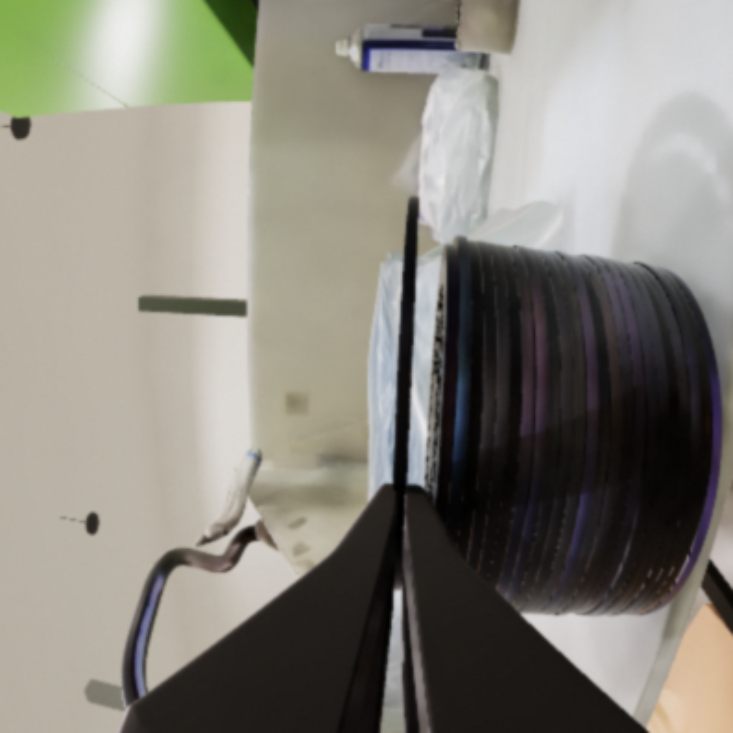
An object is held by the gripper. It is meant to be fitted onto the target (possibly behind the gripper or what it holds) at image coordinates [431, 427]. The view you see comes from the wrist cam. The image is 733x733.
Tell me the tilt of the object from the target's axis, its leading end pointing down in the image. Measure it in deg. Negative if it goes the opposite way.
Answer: -1
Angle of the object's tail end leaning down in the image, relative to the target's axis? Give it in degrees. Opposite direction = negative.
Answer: 1
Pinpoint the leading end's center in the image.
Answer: (410, 393)
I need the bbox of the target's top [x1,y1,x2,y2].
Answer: [420, 242, 446, 611]
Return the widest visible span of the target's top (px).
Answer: 369
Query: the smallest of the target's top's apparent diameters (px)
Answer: 14
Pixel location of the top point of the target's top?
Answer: (442, 249)
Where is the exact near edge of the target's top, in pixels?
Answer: (440, 434)
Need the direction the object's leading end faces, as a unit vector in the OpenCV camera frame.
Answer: [1.00, 0.04, 0.01]
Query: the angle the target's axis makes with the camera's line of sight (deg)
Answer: 88
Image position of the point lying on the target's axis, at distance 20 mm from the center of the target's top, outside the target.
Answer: (359, 422)
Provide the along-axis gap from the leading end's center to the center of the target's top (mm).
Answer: 6.3
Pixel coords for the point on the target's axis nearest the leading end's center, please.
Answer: (409, 426)
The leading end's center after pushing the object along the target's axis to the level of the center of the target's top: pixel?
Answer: (435, 394)
